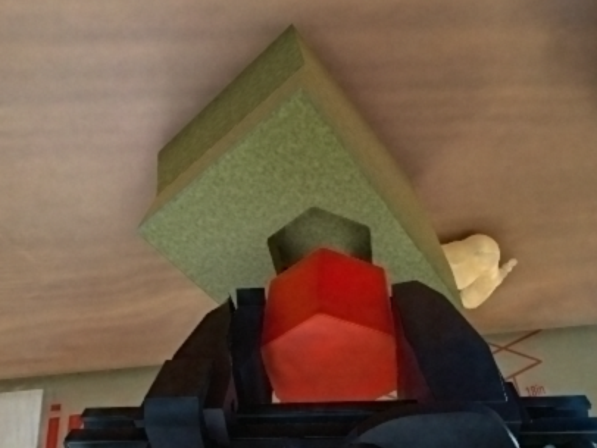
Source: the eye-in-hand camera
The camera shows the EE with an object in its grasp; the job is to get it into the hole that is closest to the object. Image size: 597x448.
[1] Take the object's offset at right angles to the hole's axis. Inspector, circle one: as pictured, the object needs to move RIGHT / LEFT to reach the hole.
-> Left
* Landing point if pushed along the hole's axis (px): (331,253)
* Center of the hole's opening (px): (321,258)
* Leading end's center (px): (330,300)
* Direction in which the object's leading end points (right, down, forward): [0.02, -0.68, 0.74]
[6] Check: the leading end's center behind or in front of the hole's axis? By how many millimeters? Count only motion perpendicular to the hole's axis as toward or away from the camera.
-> 2 mm in front
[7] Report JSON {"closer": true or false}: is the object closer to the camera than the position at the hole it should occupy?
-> {"closer": true}
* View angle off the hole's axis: 32°
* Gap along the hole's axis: 24 mm
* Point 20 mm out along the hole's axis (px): (320,296)
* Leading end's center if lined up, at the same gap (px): (320,306)
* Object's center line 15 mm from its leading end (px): (330,337)
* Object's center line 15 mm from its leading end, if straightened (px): (330,336)
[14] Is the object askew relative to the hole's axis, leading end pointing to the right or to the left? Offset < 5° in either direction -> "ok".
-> ok
